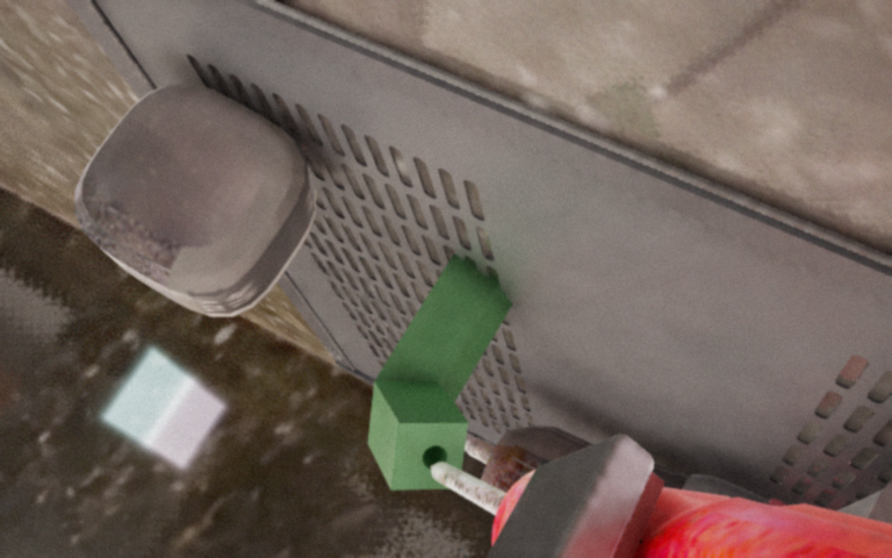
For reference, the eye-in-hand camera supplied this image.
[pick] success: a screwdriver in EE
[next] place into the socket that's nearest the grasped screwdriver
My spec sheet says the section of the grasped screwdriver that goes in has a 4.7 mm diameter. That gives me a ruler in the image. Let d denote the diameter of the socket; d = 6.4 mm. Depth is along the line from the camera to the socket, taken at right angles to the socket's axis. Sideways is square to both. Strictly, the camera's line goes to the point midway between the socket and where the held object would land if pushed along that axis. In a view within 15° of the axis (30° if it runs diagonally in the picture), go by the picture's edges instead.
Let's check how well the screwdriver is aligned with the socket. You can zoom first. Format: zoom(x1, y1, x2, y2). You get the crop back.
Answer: zoom(350, 378, 530, 558)
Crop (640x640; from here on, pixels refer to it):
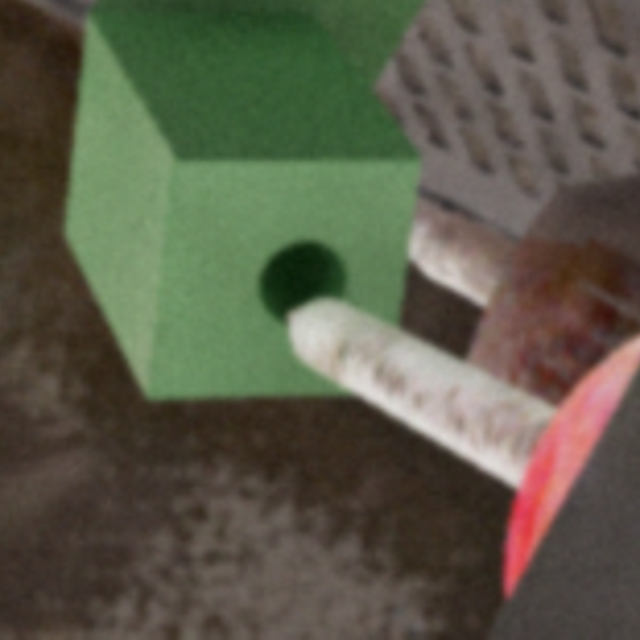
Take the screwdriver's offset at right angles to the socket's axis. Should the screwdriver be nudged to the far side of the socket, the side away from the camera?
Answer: No
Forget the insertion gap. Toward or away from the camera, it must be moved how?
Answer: Toward the camera
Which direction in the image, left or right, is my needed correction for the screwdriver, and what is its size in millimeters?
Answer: Right, 2 mm
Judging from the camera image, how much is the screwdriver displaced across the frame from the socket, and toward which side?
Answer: 2 mm toward the left
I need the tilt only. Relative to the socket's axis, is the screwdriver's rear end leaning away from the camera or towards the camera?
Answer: Towards
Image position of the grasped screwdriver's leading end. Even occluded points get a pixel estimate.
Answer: x=296, y=317
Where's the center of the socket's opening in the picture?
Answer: x=303, y=283
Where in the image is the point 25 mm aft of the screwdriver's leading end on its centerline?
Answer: x=384, y=366
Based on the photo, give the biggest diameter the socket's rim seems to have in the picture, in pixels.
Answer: 92
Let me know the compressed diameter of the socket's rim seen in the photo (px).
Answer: 79
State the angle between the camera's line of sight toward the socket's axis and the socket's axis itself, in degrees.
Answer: 30.2
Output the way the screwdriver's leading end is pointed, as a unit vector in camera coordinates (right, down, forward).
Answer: [-0.24, 0.06, 0.97]
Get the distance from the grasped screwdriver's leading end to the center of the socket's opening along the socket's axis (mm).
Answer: 2
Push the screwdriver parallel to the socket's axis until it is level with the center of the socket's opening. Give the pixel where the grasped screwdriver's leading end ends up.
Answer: x=288, y=305
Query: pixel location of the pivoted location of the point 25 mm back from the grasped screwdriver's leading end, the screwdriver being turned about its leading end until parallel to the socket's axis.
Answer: x=403, y=491
